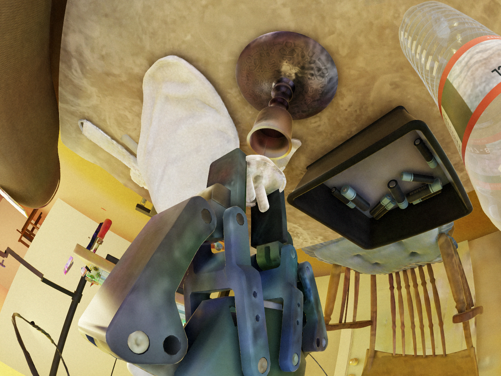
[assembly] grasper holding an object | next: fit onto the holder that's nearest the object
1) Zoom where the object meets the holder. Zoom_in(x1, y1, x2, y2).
zoom_in(200, 110, 320, 230)
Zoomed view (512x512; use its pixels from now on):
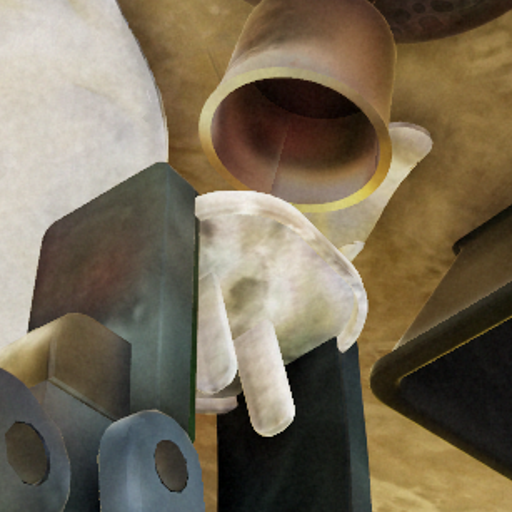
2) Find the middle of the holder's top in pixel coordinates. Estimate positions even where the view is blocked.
(294, 144)
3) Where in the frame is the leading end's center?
(223, 303)
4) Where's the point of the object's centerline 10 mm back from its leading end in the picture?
(235, 356)
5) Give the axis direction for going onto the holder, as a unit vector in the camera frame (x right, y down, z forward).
[0.23, -0.78, 0.58]
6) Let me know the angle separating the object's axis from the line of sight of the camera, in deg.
46
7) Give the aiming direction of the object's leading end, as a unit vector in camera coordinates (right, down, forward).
[-0.16, -0.72, 0.67]
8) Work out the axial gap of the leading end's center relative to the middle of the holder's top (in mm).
28.5
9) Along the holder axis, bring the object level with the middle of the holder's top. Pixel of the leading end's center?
(264, 161)
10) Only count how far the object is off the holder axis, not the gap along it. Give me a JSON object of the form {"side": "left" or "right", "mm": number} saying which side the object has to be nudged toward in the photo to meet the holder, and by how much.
{"side": "right", "mm": 3.6}
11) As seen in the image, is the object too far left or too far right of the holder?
Too far left
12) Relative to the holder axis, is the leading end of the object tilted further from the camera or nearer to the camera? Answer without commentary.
further
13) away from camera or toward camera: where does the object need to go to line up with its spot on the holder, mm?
toward camera, 5.1 mm
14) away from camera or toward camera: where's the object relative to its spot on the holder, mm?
away from camera, 5.1 mm
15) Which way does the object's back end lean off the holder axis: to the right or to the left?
right
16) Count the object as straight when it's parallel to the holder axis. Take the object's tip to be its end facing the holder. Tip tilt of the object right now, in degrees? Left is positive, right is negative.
+21°
